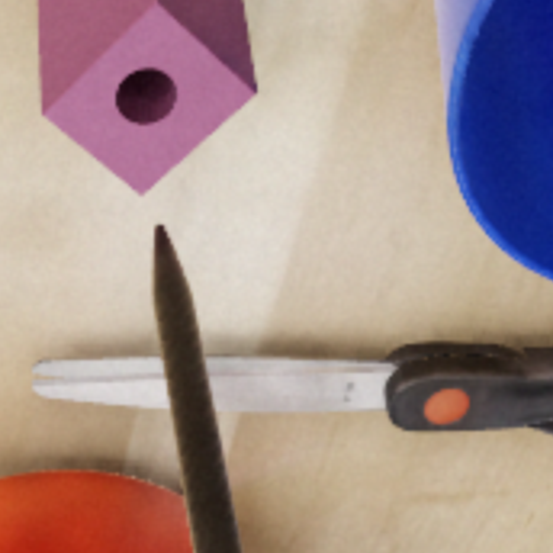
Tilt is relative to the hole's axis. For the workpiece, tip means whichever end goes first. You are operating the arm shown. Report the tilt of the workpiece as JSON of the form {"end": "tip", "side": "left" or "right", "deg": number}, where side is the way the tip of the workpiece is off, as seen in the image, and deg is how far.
{"end": "tip", "side": "left", "deg": 2}
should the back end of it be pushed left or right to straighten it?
left
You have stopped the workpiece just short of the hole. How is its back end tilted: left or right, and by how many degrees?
Right, 2°
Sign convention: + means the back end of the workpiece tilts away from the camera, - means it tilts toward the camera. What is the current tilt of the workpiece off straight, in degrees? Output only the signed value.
-7
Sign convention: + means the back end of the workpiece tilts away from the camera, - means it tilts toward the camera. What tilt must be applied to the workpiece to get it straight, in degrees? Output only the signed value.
+7
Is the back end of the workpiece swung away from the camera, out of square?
No
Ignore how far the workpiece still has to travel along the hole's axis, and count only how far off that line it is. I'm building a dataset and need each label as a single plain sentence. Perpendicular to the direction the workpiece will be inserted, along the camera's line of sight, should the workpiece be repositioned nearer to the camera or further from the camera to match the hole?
It should be repositioned nearer to the camera.
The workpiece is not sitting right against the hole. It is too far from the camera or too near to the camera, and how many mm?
Too far from the camera, by 3.0 mm.
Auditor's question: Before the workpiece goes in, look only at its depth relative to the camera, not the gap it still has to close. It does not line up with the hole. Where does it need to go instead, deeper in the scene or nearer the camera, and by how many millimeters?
Nearer the camera, 3.0 mm
